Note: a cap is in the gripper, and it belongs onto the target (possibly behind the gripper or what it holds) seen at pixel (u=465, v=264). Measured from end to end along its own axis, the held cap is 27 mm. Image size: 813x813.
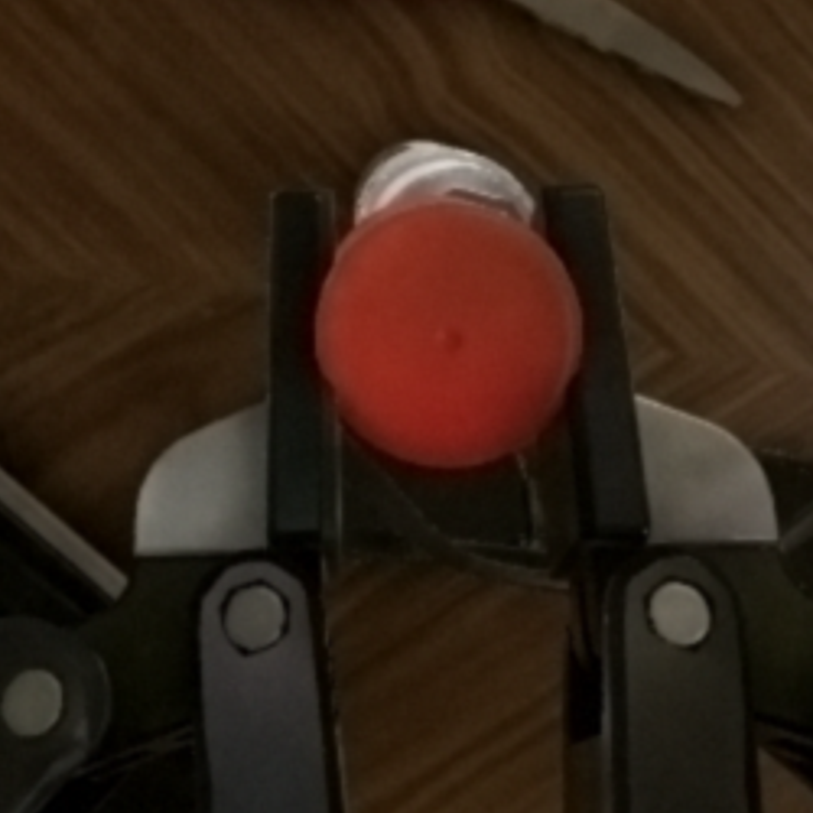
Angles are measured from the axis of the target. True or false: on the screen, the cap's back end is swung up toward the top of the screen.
True

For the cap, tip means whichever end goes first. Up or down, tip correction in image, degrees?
Up 3°

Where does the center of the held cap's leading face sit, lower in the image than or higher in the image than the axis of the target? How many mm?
Lower, 4.6 mm

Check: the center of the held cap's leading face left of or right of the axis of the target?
Left

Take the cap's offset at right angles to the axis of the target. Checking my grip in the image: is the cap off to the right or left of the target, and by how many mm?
Left, 4.3 mm

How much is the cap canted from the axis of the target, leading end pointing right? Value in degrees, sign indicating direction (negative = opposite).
+1

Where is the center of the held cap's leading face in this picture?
(432, 305)

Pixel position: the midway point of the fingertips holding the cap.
(433, 230)

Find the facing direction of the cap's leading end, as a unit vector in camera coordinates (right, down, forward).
[0.01, -0.08, 1.00]

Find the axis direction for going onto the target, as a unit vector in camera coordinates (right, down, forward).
[0.00, -0.12, 0.99]

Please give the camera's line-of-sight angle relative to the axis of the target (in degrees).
10°

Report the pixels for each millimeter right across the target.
8.2

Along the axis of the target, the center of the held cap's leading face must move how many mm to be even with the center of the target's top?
Can't tell exactly when looking along the axis: roughly 0 to 15 mm. A side view would help.

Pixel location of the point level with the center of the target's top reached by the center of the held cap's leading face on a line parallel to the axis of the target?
(430, 301)

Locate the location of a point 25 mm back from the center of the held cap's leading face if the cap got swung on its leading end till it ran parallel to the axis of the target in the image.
(451, 348)
